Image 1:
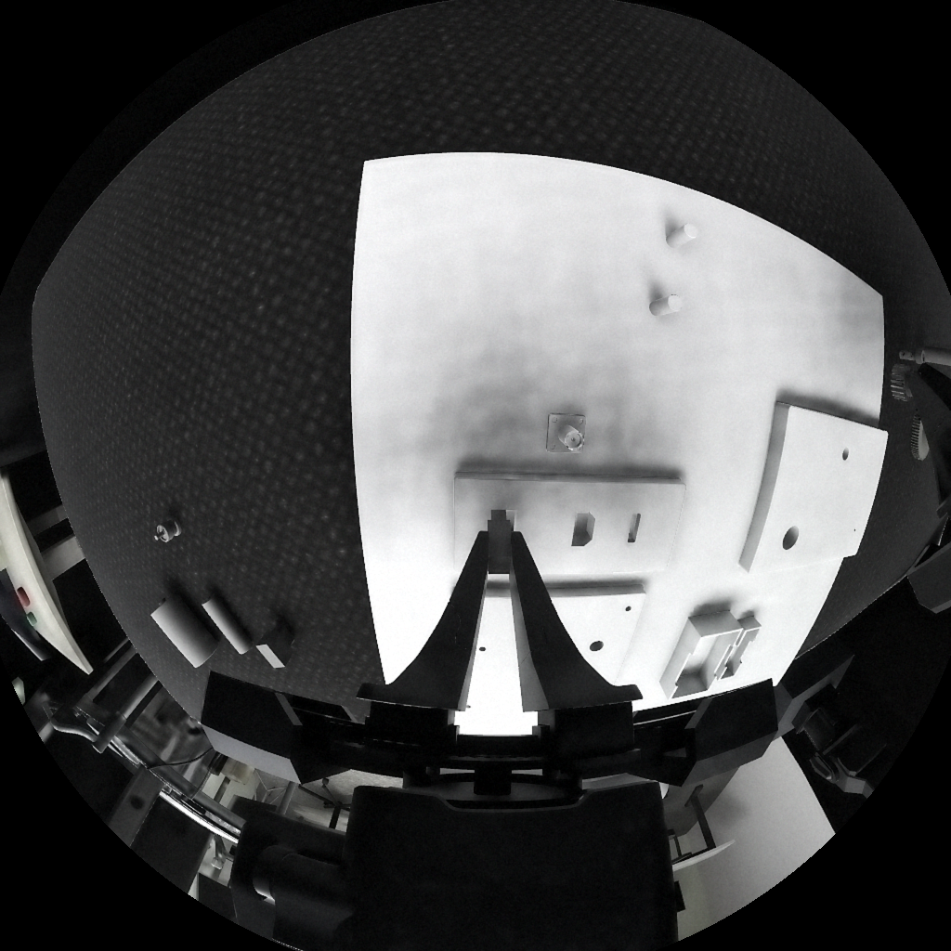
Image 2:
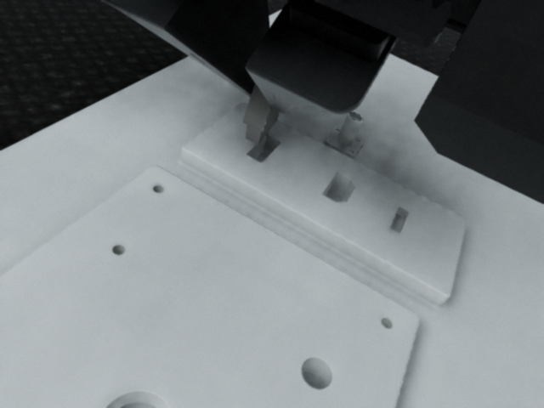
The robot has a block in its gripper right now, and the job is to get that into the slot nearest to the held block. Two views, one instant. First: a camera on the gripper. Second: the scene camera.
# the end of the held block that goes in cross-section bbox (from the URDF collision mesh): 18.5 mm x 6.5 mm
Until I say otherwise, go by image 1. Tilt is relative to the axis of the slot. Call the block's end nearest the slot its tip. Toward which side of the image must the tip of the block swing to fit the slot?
Left
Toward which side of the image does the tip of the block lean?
Right
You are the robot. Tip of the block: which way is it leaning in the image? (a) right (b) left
a
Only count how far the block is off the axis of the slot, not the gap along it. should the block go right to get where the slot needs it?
yes
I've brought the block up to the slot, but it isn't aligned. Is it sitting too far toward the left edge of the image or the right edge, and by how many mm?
The left edge, 4.4 mm
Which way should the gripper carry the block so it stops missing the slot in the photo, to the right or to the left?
It should carry it to the right.
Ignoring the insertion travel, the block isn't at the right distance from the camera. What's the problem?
It's too close to the camera.
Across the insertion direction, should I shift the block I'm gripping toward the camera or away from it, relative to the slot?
I should shift it away from the camera.
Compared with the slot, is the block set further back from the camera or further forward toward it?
Further forward
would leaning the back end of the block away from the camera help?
no
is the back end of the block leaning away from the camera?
yes
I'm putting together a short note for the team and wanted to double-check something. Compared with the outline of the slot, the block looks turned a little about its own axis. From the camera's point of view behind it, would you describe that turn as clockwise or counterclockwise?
Counterclockwise
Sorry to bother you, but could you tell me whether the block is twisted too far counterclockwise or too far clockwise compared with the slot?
Counterclockwise
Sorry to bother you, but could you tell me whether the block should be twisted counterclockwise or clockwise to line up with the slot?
Clockwise
